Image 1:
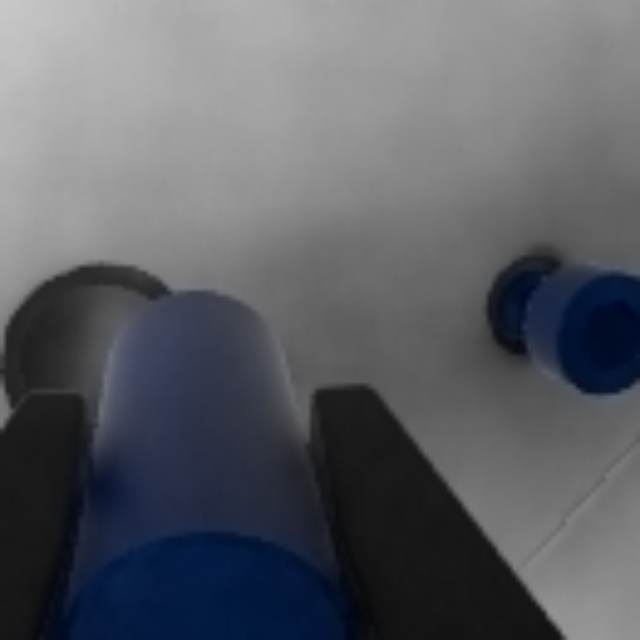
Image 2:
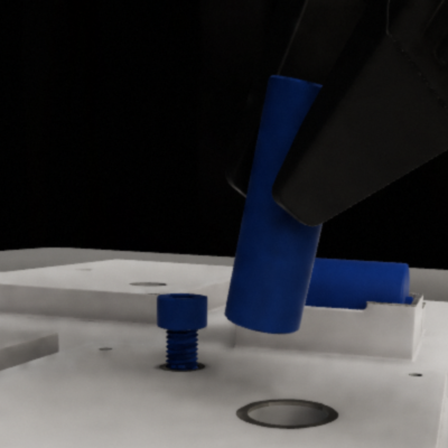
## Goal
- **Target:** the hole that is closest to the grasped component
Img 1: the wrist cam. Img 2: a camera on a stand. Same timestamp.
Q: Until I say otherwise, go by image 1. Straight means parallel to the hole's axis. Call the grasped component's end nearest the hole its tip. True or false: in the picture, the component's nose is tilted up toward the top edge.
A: True
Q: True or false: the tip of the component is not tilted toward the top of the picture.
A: False
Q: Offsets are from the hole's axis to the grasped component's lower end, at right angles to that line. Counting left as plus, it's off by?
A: -7 mm
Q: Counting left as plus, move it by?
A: 7 mm
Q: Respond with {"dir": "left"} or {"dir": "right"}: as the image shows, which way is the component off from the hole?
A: {"dir": "right"}
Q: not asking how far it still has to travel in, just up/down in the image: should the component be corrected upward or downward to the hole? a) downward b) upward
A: a
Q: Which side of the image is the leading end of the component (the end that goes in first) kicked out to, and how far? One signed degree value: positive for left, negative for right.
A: -10°
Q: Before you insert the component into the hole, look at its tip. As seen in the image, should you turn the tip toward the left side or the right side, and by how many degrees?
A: The left side, 10 degrees
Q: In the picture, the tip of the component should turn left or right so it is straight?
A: left
